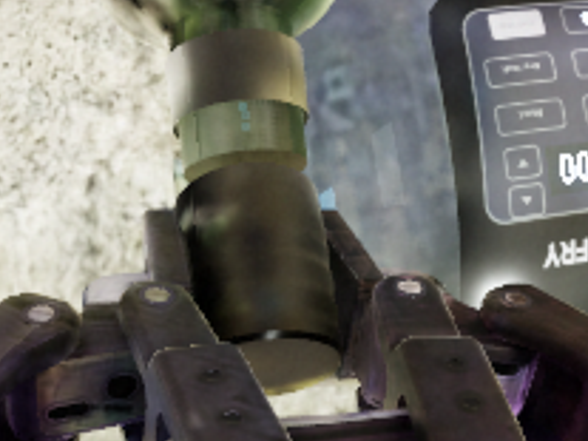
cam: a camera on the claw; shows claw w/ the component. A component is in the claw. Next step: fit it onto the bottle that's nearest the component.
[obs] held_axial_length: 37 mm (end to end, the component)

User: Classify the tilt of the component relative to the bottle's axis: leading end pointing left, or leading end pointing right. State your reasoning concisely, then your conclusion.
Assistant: Leading end at (246, 207)
30 mm back along its center line: (260, 336)
If it were straight, that would be at (257, 349)
The difference has a component of 4.3 px right
At about 5.08 px/mm, that's 4.3 / 5.08 = 0.8 mm
Its back end leans asin(0.8 / 30) = 2° that way, so its leading end points left
Final answer: Left
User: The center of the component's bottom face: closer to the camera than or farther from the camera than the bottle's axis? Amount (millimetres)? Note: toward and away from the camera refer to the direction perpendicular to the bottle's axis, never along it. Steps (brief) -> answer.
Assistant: Leading end at (246, 207), bottle at (245, 170)
Gap along the axis ≈ 8.8 mm
Pushed straight on, it lands at (242, 167)
Its miss has a component of 3.1 px closer to the camera
Scale that way ≈ 1.36 px/mm
Offset = 3.1 / 1.36 = 2.3 mm
Final answer: 2.3 mm closer
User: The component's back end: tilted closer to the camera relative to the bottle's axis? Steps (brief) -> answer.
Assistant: If it were straight, the component would be seen about 76° from end-on
It's seen about 56° from end-on
Its back end leans 76 - 56 = 20° closer to the camera, so its leading end points farther from the camera
Final answer: Yes
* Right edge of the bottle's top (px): (308, 163)
